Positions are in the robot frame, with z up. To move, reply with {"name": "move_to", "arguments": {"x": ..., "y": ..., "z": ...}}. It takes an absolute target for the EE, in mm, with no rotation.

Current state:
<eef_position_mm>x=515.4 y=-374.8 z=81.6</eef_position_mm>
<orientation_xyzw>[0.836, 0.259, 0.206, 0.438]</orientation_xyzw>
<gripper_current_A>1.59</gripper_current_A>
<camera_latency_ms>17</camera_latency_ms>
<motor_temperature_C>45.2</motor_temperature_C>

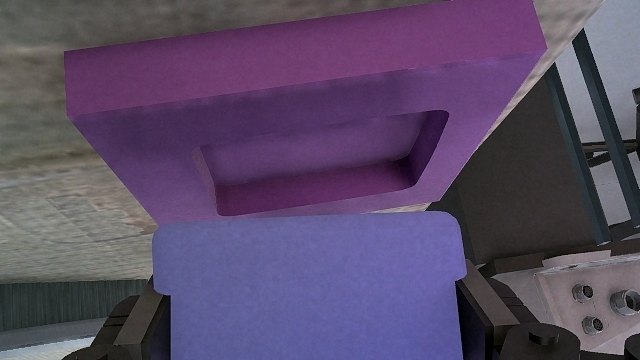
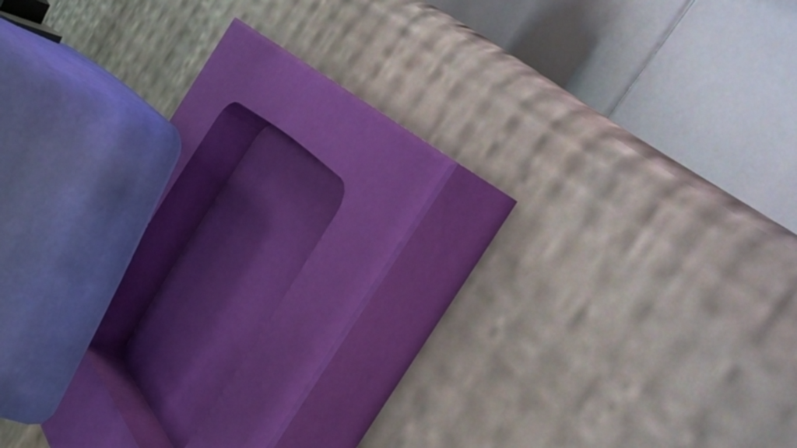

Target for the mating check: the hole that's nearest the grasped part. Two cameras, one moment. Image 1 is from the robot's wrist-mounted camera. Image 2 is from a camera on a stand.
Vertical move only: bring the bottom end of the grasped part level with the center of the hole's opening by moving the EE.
{"name": "move_to", "arguments": {"x": 515.4, "y": -374.8, "z": 57.3}}
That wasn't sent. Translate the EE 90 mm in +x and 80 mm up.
{"name": "move_to", "arguments": {"x": 605.4, "y": -374.8, "z": 161.6}}
